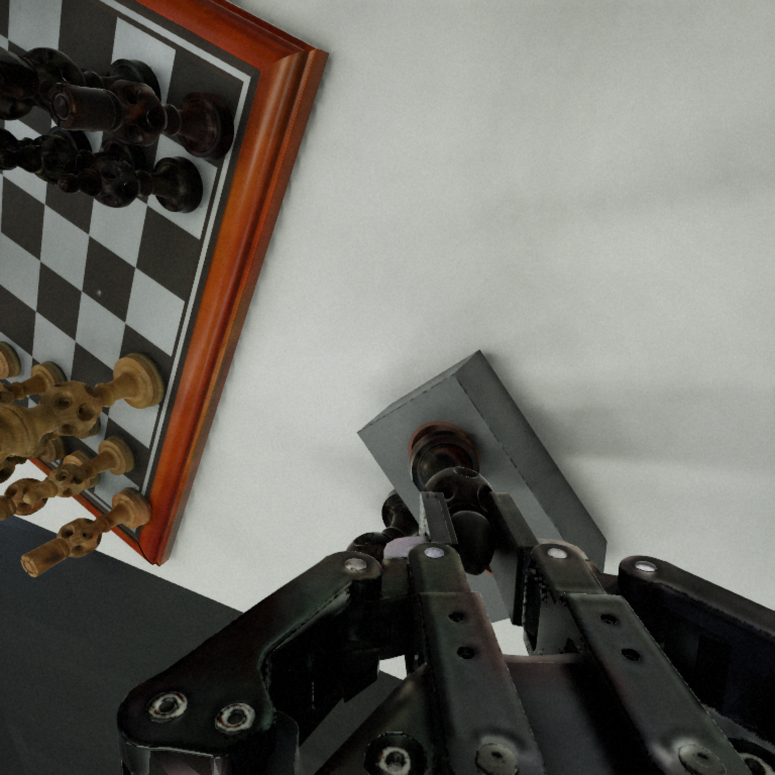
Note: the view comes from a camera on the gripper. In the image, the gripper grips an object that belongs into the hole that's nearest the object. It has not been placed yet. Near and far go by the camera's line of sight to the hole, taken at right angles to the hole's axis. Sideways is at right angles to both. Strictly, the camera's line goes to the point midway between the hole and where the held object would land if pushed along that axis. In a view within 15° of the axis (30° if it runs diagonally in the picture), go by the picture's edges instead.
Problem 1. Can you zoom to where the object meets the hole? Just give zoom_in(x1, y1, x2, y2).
zoom_in(180, 330, 580, 730)
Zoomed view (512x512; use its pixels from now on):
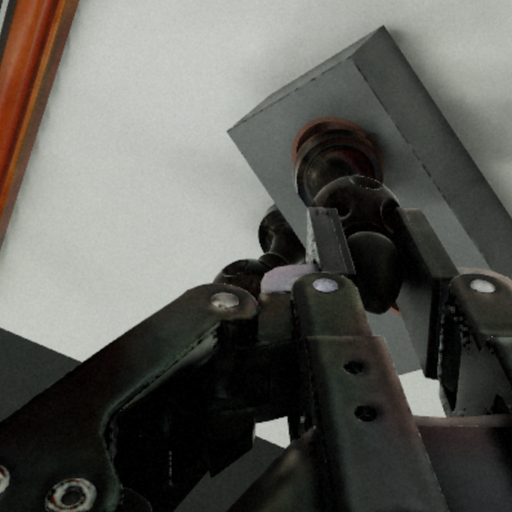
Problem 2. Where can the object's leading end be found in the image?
(336, 171)
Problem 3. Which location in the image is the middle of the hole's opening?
(336, 162)
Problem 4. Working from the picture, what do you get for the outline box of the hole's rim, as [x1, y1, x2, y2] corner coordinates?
[296, 121, 379, 202]
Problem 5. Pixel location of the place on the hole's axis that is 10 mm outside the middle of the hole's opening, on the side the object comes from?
(327, 175)
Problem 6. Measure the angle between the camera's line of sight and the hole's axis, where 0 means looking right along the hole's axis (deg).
33
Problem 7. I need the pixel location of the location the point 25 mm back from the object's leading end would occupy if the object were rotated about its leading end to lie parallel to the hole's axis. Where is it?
(309, 207)
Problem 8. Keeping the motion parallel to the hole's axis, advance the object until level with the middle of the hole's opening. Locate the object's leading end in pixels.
(343, 162)
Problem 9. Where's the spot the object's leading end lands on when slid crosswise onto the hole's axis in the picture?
(330, 171)
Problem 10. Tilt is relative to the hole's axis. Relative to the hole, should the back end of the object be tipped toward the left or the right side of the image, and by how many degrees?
Toward the left side, 16 degrees
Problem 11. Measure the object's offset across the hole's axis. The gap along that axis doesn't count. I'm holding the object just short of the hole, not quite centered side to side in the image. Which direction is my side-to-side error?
Rightward.
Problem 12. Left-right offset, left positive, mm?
-2 mm
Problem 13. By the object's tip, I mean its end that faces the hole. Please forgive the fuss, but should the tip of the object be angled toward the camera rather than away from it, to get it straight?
Yes
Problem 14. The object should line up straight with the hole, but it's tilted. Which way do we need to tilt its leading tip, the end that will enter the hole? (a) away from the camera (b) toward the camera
b
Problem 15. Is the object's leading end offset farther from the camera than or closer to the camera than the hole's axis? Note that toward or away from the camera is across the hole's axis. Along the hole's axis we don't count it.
Closer
